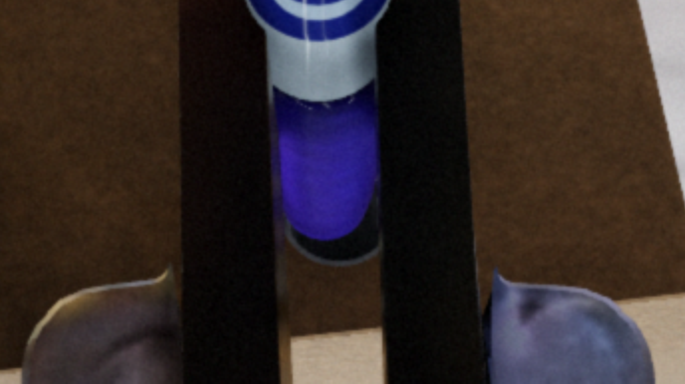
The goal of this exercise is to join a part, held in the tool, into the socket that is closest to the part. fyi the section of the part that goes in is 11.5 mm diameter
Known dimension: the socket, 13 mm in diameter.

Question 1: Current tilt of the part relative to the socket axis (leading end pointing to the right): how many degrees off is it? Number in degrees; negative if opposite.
-1

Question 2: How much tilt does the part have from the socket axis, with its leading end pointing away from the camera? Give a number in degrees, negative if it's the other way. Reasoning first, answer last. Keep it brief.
If it were straight, the part would be seen about 23° from end-on
It's seen about 18° from end-on
Its rear end leans 23 - 18 = 5° nearer to the camera, so its leading end points further from the camera
Answer: 5

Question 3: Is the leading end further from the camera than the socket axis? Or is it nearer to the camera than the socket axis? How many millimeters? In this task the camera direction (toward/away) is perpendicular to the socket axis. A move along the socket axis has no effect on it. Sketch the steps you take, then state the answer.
Leading end at (325, 198), socket at (339, 209)
Gap along the axis ≈ 17.5 mm
Pushed straight in, it lands at (328, 256)
Its miss has a component of 46.8 px nearer to the camera
Scale that way ≈ 7.92 px/mm
Offset = 46.8 / 7.92 = 5.9 mm
Answer: Nearer, 5.9 mm
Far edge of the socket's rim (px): (336, 159)
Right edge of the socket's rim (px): (394, 206)
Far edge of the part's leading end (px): (323, 155)
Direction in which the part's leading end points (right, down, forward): [0.00, 0.45, 0.90]
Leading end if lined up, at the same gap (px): (336, 147)
